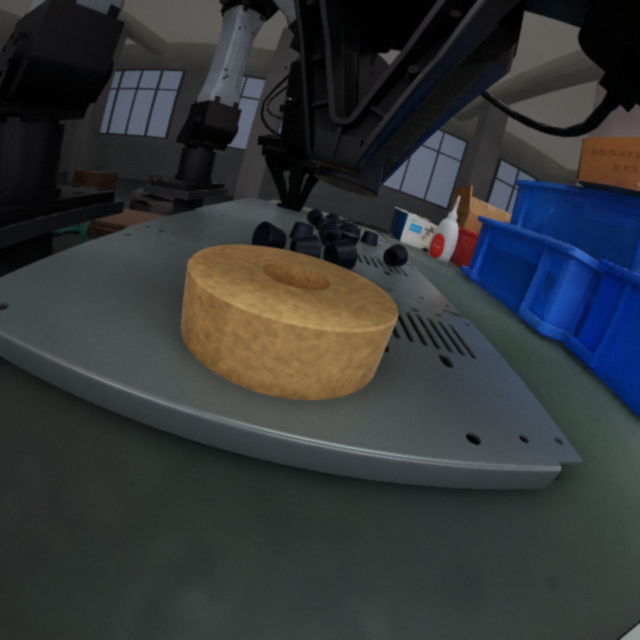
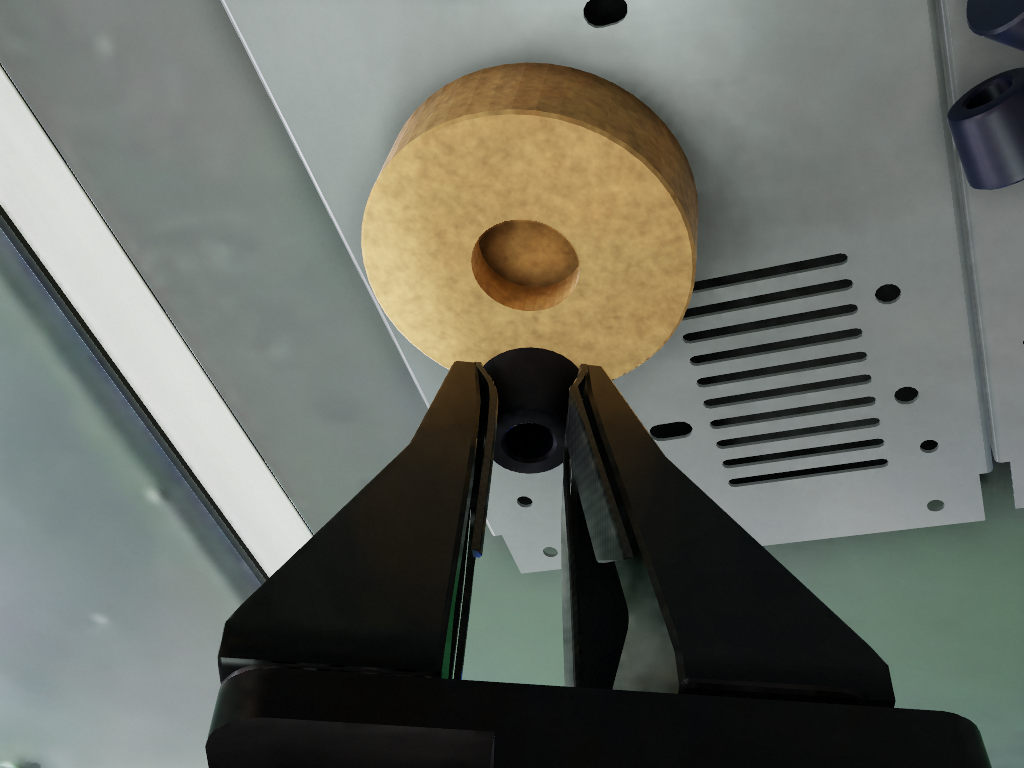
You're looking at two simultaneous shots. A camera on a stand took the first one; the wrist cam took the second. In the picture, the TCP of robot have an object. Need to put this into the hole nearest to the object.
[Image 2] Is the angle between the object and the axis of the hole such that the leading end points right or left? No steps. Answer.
Left
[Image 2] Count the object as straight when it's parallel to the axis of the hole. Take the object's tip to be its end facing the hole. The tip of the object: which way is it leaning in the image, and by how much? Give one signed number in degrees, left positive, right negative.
7°
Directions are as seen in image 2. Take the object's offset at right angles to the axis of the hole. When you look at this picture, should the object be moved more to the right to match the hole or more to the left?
left
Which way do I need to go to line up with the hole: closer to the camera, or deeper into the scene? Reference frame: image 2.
Closer to the camera.
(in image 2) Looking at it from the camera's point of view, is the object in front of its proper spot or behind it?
behind
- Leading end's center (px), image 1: (345, 186)
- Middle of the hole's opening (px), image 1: (296, 276)
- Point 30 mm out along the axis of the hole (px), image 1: (325, 171)
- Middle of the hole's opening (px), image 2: (525, 266)
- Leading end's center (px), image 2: (530, 389)
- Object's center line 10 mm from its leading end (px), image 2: (529, 431)
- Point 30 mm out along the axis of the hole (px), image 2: (498, 372)
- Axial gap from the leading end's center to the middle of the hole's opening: 27.6 mm
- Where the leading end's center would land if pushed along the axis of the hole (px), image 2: (551, 291)
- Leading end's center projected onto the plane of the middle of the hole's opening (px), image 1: (318, 279)
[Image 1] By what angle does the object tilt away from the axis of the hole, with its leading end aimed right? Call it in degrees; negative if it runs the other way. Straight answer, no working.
-3
